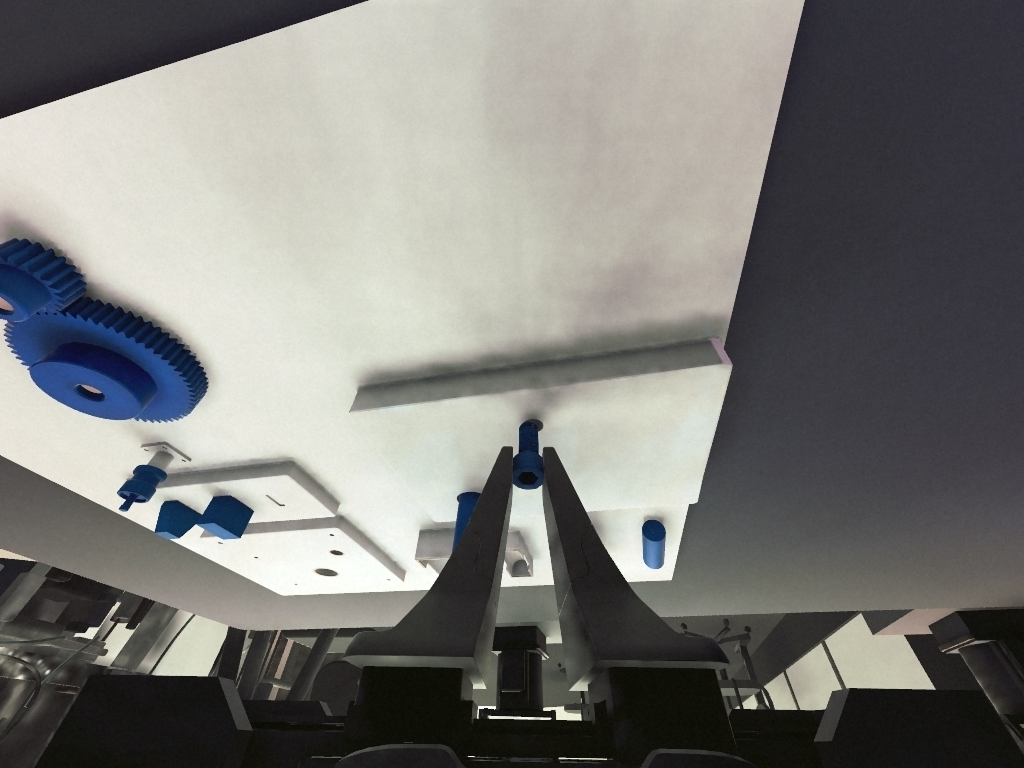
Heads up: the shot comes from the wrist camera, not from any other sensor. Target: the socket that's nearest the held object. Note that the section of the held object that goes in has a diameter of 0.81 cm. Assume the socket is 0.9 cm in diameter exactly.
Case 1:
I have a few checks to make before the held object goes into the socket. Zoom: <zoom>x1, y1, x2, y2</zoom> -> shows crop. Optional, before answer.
<zoom>460, 360, 580, 480</zoom>
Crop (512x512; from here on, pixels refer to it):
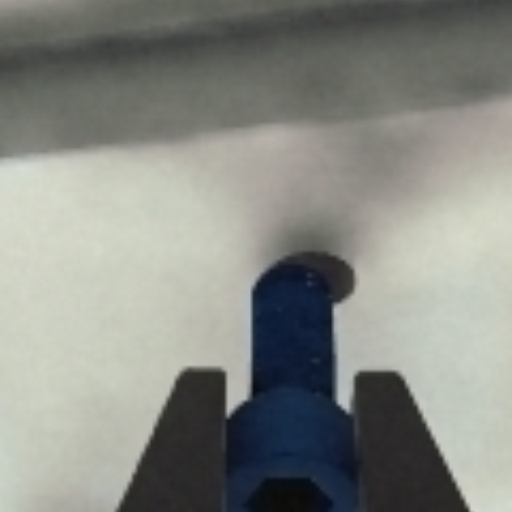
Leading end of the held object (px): [291, 291]
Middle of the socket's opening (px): [310, 282]
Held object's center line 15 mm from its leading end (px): [290, 397]
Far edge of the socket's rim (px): [310, 309]
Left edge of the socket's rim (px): [265, 282]
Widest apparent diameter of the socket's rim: 90 px
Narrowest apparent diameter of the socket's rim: 56 px
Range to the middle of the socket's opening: 16.7 cm
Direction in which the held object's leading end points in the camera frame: [0.04, -0.56, 0.83]
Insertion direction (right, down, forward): [0.03, -0.72, 0.70]
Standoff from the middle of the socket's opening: 1.5 mm
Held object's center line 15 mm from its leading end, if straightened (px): [292, 419]
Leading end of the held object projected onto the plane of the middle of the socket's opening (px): [291, 279]
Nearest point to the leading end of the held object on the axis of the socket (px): [310, 293]
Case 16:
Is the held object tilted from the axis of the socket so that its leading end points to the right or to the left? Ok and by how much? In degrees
0 degrees
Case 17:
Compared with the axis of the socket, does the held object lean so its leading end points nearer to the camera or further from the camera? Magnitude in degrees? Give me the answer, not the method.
12 degrees further
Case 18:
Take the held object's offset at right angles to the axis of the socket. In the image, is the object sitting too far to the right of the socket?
No
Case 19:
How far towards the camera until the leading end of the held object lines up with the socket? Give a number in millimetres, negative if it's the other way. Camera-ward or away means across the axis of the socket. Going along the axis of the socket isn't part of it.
-0.4
